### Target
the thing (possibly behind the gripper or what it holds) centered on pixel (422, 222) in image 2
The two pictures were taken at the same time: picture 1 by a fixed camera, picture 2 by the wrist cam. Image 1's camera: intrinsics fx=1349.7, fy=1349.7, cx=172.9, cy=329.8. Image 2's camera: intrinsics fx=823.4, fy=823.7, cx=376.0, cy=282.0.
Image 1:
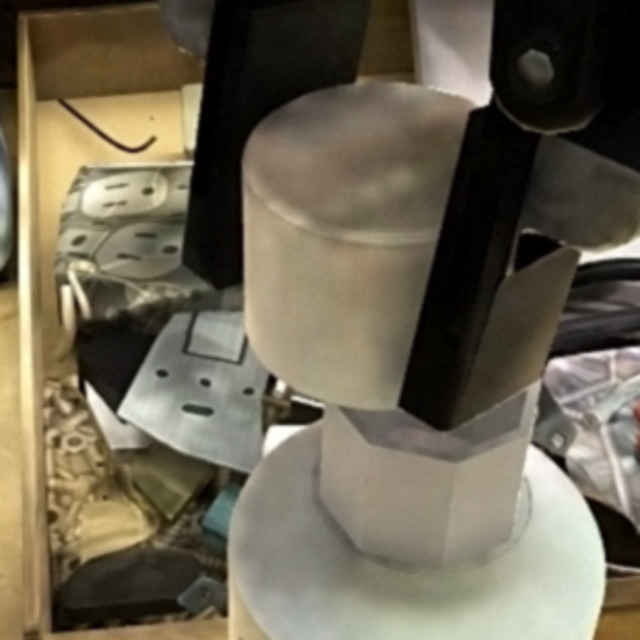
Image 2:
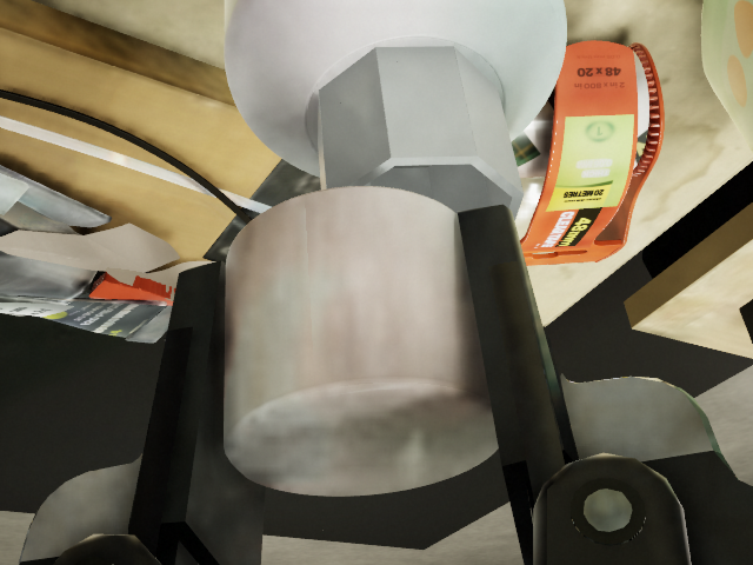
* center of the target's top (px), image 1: [434, 384]
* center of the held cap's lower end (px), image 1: [373, 322]
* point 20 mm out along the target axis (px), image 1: [450, 256]
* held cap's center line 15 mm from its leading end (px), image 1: [379, 226]
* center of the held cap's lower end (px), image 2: [352, 264]
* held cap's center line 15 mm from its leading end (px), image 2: [361, 367]
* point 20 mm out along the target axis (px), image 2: [444, 356]
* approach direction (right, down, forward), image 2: [-0.10, -0.83, 0.55]
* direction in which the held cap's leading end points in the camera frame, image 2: [-0.09, -0.83, 0.54]
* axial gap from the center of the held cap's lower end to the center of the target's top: 4 mm
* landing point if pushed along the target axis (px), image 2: [349, 239]
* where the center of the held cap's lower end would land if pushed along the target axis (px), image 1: [371, 346]
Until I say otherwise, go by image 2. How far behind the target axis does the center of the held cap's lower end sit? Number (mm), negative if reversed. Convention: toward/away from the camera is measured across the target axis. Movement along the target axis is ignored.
2
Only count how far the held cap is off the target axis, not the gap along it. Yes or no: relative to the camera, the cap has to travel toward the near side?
Yes
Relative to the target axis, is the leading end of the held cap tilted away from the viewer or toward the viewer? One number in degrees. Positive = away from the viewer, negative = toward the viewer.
-1
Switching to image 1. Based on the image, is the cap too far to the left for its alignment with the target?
Yes
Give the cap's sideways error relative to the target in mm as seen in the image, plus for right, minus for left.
-8 mm
